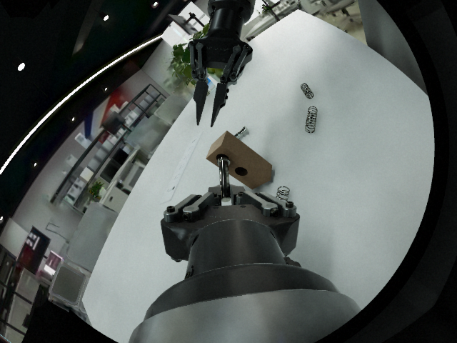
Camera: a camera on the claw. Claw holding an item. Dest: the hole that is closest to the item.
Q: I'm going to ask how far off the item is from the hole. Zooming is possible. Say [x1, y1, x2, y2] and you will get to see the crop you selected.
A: [180, 110, 280, 210]
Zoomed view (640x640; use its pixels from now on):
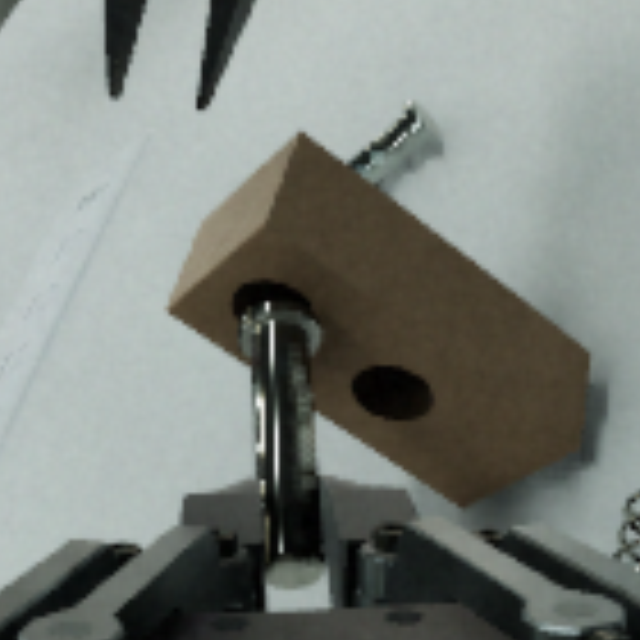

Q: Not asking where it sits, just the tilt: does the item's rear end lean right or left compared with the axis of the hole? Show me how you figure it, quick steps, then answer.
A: Leading end at [278, 327]
50 mm back along its center line: [290, 536]
If it were straight, that would be at [212, 527]
The difference has a component of 76.0 px right
At about 5.57 px/mm, that's 76.0 / 5.57 = 13.6 mm
Its rear end leans asin(13.6 / 50) = 16° that way, so its leading end points left
Answer: Right

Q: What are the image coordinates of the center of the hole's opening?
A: [273, 311]

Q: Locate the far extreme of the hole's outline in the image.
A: [264, 338]

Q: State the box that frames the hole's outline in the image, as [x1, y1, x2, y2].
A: [231, 280, 316, 341]

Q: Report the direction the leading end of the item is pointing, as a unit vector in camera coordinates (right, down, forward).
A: [-0.06, -0.78, 0.62]

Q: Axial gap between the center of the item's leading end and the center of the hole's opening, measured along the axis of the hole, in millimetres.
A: 4.3 mm

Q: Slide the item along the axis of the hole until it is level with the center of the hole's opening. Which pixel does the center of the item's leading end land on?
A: [283, 311]
